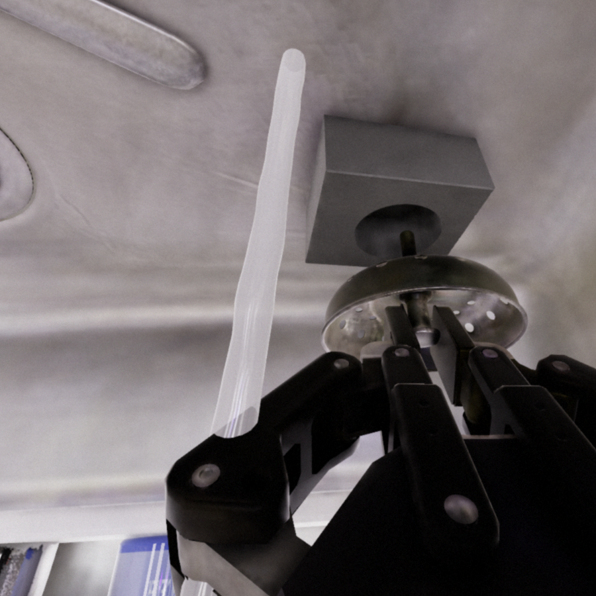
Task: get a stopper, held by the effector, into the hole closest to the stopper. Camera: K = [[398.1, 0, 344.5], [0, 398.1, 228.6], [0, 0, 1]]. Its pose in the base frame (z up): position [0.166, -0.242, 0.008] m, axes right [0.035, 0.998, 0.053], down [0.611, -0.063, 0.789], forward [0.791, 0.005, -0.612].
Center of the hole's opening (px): (397, 233)
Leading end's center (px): (406, 233)
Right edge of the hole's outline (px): (442, 225)
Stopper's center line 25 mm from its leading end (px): (413, 279)
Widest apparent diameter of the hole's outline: 89 px
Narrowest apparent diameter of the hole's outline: 52 px

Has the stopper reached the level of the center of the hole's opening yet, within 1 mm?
Yes
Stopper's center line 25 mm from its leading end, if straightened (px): (415, 279)
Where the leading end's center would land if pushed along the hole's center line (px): (406, 232)

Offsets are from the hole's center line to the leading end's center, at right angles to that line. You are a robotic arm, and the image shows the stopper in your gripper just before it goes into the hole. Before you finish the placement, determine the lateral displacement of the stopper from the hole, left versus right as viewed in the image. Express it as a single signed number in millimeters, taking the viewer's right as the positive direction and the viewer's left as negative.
+4.0 mm

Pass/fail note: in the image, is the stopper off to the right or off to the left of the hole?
Off to the right

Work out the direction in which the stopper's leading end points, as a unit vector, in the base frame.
[0.01, 0.03, -1.00]

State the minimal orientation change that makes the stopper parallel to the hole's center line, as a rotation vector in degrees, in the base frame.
[-2, 1, 0]

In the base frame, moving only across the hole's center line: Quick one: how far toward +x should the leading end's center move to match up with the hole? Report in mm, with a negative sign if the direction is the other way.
0.3

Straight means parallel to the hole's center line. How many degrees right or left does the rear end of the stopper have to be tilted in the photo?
2° right.

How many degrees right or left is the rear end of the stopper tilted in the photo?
2° left.
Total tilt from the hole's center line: 2°
